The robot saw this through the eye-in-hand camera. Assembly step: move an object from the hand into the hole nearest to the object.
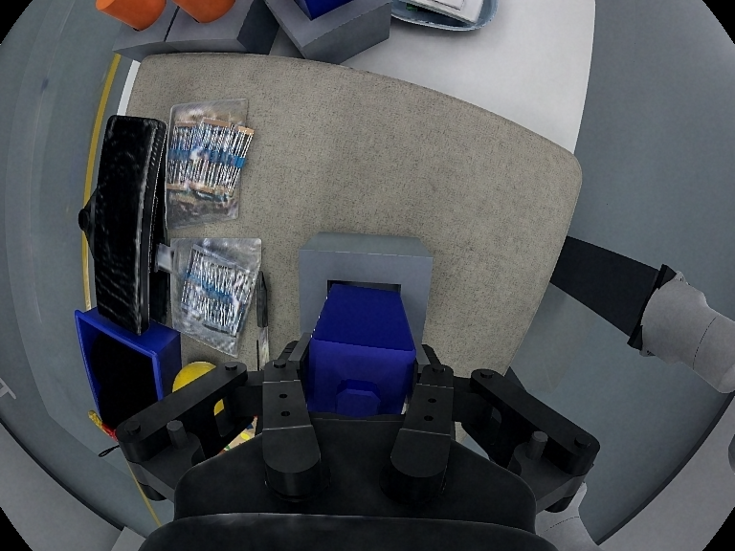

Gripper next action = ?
Twist the object 4.4° counterclockwise, as seen from its rear end. Then slide it straight in.
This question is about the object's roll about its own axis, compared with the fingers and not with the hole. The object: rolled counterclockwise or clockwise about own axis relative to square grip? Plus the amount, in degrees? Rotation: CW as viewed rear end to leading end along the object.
clockwise, 5.9°
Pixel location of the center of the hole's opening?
(362, 315)
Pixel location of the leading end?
(361, 318)
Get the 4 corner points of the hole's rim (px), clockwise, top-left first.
(327, 279), (401, 283), (394, 348), (326, 344)
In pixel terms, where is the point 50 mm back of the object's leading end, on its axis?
(359, 356)
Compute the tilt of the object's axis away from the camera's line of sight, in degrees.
23.6°
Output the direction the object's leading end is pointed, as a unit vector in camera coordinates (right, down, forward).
[0.01, -0.26, 0.96]
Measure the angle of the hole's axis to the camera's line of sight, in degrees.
24.9°
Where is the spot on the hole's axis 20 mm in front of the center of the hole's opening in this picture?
(361, 329)
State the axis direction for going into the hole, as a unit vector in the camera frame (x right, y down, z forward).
[0.02, -0.29, 0.96]
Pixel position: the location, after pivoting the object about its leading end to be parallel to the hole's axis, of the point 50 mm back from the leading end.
(358, 359)
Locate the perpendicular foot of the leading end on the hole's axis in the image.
(361, 319)
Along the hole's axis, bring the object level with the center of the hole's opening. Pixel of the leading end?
(362, 314)
